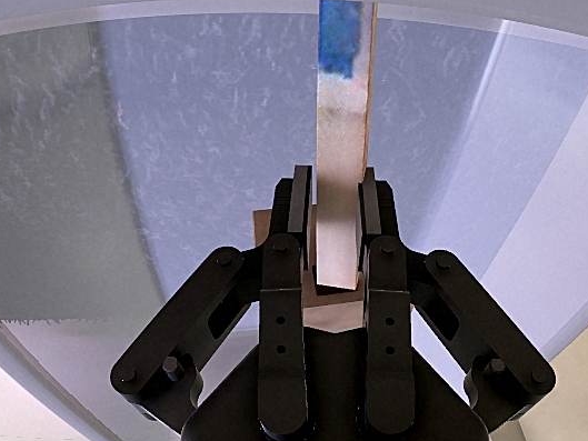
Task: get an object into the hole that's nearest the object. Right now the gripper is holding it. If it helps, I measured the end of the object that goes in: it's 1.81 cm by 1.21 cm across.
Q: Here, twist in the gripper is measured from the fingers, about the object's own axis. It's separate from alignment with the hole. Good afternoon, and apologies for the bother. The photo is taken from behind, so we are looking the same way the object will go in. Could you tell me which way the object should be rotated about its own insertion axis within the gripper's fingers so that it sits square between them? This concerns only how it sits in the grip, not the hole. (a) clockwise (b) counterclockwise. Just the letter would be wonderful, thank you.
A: b
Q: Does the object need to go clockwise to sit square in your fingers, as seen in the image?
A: No
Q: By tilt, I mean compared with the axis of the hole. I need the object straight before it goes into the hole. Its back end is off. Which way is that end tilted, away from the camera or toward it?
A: Away from the camera.
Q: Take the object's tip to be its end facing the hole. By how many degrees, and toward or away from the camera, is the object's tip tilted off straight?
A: 15 degrees, toward the camera.
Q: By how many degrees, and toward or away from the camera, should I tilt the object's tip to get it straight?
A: 15 degrees, away from the camera.
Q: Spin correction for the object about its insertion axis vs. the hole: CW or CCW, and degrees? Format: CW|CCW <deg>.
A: CCW 21
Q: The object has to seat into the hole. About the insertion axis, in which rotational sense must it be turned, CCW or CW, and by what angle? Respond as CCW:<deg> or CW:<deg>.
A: CCW:21
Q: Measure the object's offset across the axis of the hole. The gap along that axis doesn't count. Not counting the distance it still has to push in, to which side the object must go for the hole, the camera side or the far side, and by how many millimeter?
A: To the far side, 2.9 mm.
